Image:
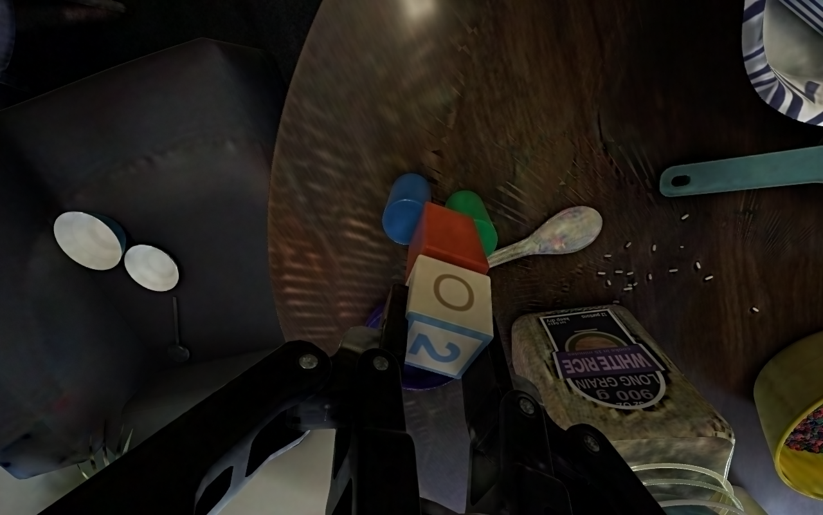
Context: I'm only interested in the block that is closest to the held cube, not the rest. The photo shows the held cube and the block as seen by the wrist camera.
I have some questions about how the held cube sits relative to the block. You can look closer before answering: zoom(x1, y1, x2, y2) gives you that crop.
zoom(370, 210, 530, 370)
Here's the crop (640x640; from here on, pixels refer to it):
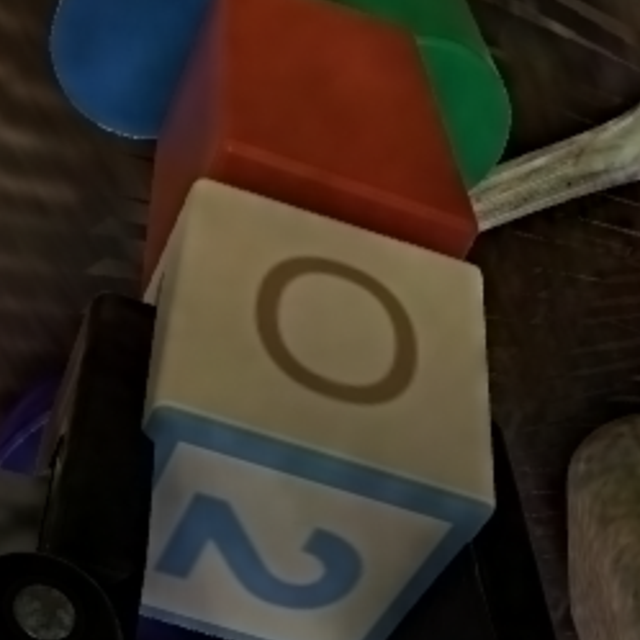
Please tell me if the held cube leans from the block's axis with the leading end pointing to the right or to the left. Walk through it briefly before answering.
Leading end at [289, 314]
30 mm back along its center line: [267, 554]
If it were straight, that would be at [302, 501]
The difference has a component of 39.2 px to the left
At about 11.37 px/mm, that's 39.2 / 11.37 = 3.4 mm
Its back end leans asin(3.4 / 30) = 7° that way, so its leading end points to the right
Final answer: Right
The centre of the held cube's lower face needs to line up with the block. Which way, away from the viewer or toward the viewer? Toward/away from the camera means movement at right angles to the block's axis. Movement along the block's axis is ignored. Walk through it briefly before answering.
Leading end at [289, 314], block at [302, 297]
Gap along the axis ≈ 4.8 mm
Pushed straight on, it lands at [287, 291]
Its miss has a component of 7.2 px toward the viewer
Scale that way ≈ 7.83 px/mm
Offset = 7.2 / 7.83 = 0.9 mm
Final answer: Away
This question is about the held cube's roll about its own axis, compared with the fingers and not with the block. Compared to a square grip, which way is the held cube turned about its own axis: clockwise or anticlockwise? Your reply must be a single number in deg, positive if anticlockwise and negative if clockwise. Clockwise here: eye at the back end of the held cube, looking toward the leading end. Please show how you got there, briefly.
Across its leading end, its midline runs from [152, 271] to [423, 356]
Square in the fingers, that would run from [153, 269] to [421, 359]
So it's rolled about 2° anticlockwise
Final answer: 2
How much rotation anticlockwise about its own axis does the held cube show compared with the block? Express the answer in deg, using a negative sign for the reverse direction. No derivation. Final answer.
1
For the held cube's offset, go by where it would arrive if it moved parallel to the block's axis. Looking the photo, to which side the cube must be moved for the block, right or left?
Right
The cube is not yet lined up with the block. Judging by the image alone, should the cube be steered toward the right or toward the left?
Toward the right
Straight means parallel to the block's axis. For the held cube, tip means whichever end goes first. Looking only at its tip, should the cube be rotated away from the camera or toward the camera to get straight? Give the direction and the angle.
Away from the camera, 13°
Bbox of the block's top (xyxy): [130, 138, 485, 439]
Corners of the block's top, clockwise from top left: [222, 138], [485, 227], [373, 439], [130, 362]
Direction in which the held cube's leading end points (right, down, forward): [0.13, -0.65, 0.75]
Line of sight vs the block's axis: 32°
